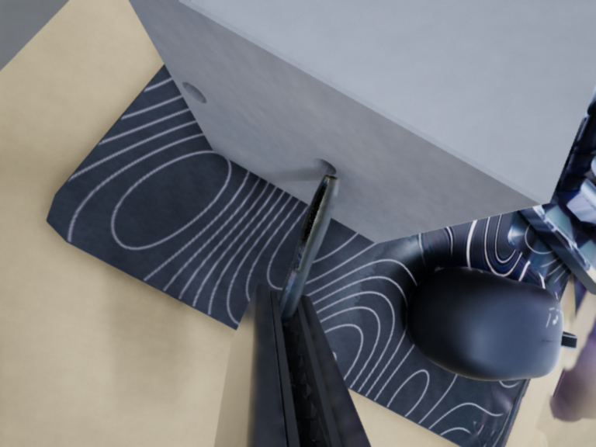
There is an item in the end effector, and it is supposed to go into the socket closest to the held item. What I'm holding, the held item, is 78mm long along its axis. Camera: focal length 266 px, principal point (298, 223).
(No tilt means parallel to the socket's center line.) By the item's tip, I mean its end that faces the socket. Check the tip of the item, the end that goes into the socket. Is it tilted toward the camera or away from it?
Toward the camera
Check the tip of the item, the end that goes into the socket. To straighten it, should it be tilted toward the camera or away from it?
Away from it
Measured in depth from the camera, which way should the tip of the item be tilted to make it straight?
Away from the camera
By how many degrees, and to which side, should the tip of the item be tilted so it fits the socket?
10° to the right
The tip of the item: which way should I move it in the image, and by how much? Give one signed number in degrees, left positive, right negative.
-10°
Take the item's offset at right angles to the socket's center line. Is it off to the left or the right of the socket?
right
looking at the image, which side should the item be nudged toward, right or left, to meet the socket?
left
